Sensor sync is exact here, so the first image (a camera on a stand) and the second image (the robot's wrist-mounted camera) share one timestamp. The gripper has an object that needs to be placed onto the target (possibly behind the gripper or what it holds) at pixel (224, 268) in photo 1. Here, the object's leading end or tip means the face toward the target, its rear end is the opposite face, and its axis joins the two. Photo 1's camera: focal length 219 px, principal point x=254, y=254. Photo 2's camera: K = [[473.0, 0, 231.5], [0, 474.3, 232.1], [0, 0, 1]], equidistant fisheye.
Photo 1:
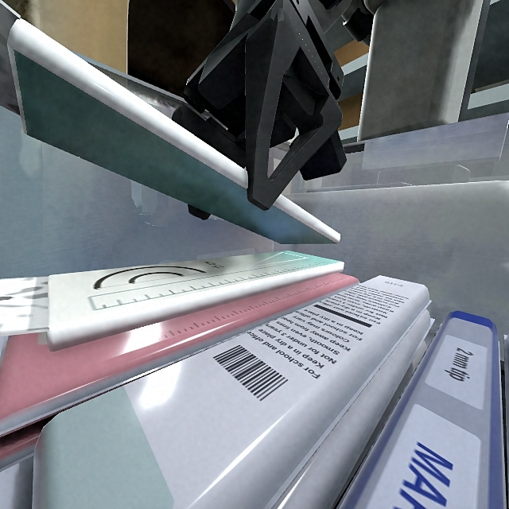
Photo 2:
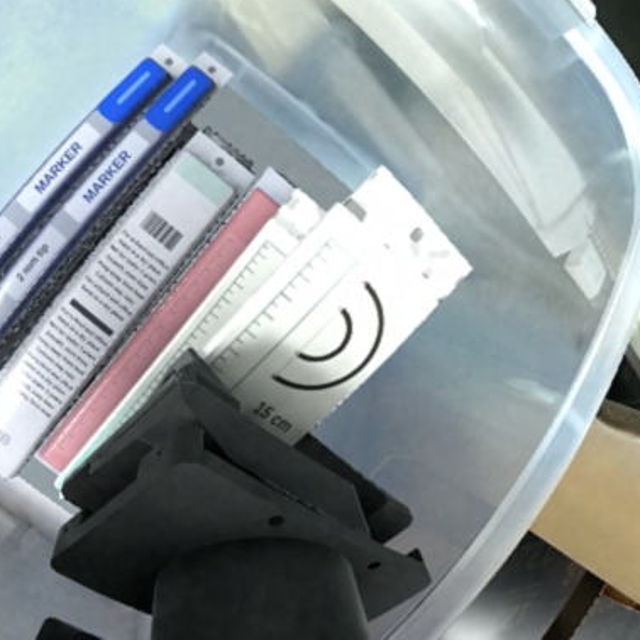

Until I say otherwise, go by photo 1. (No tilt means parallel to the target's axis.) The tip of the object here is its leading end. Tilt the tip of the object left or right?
Right
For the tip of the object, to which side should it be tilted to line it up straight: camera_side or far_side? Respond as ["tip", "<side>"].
["tip", "far_side"]
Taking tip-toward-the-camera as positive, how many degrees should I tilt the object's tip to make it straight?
-17.5 degrees
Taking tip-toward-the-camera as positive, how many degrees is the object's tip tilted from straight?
17.5 degrees
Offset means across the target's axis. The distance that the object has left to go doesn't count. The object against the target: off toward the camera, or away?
away
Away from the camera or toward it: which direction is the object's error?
Away from the camera.
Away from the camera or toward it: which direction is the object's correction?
Toward the camera.
